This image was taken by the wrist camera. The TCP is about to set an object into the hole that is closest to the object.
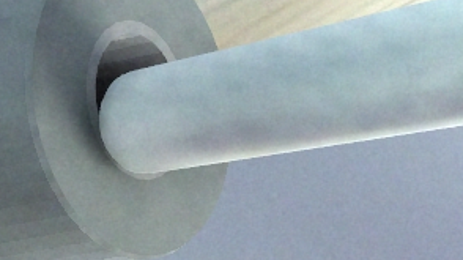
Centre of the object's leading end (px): (127, 124)
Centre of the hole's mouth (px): (139, 99)
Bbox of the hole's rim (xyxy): [95, 32, 180, 166]
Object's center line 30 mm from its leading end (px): (389, 75)
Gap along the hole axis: 1 mm
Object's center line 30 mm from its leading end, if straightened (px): (398, 72)
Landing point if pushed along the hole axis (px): (115, 126)

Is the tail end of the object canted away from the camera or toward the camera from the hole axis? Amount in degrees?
Toward, 3 degrees

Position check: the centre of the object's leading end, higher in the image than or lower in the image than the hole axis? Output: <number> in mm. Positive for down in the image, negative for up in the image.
+2

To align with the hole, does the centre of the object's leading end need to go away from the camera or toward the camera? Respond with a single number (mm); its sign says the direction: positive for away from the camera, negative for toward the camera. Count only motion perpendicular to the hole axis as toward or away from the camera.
+5
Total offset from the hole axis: 5 mm
